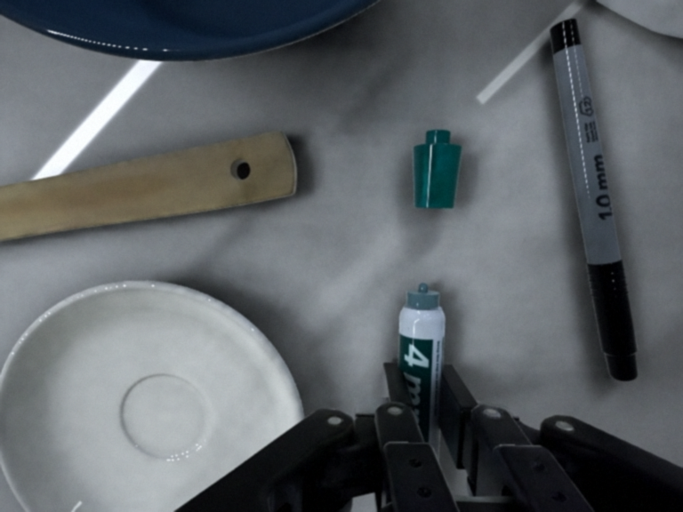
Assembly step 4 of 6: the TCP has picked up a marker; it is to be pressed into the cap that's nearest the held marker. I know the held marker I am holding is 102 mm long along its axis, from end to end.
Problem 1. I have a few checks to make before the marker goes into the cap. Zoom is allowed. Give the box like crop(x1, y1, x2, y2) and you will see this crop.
crop(290, 130, 530, 370)
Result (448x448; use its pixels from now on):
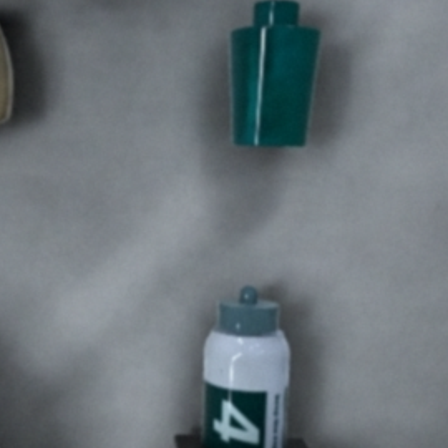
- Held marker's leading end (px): (249, 285)
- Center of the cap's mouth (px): (268, 146)
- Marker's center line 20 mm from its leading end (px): (245, 379)
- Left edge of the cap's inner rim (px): (235, 145)
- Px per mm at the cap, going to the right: 5.1
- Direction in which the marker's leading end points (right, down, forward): [0.02, -1.00, -0.08]
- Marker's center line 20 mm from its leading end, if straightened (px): (244, 378)
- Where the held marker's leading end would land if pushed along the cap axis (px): (256, 146)
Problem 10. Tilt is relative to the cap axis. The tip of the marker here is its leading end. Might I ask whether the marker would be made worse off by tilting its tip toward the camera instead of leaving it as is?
No
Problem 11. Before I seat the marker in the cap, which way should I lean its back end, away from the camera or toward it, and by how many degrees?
Away from the camera, by 3 degrees.
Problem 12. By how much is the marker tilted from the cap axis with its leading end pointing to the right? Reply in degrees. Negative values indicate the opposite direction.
-1
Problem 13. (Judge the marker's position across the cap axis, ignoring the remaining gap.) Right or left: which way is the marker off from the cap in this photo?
It's off to the left.
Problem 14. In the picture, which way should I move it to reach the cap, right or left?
right
